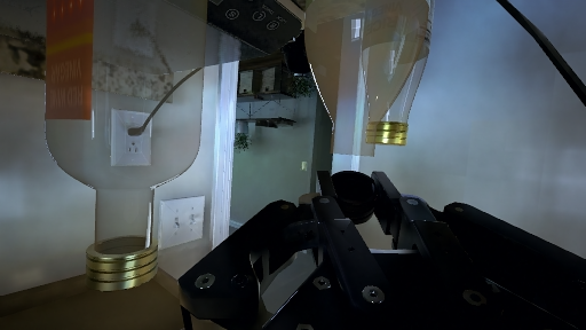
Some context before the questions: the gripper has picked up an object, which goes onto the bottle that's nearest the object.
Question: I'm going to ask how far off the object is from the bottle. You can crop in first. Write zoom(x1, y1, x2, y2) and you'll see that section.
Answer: zoom(280, 120, 400, 240)
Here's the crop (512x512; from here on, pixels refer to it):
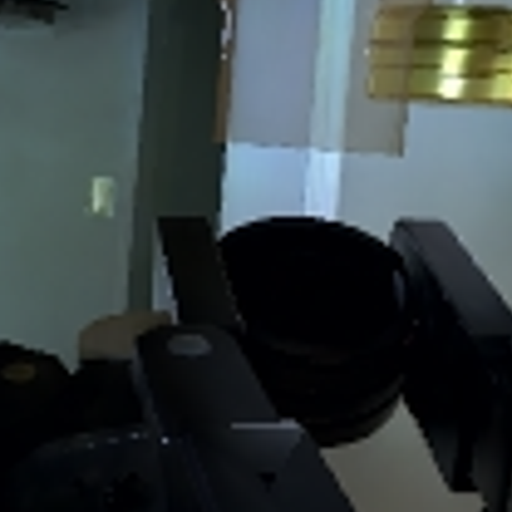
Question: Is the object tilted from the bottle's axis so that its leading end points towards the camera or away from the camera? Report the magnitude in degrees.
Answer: Towards, 32 degrees
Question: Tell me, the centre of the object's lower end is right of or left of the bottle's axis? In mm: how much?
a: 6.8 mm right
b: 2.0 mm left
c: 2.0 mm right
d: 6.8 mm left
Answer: c
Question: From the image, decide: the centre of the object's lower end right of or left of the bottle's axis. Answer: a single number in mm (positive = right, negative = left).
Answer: +2.0
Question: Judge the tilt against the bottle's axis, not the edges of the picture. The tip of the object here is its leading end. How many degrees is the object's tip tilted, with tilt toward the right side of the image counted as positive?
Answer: 3°
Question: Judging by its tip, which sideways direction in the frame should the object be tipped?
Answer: Left
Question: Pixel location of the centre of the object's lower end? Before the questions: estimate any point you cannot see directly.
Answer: (310, 280)
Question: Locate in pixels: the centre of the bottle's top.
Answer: (306, 148)
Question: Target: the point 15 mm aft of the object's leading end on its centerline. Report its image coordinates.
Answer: (297, 360)
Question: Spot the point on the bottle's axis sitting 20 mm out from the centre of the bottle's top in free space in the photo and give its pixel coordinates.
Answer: (294, 294)
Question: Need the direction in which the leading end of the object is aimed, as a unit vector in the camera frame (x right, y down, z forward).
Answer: [0.00, -0.81, -0.59]
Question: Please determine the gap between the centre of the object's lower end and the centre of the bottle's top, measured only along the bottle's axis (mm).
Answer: 17.9 mm
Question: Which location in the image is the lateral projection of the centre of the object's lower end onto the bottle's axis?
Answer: (295, 279)
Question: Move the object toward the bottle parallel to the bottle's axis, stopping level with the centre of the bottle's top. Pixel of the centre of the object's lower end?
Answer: (322, 149)
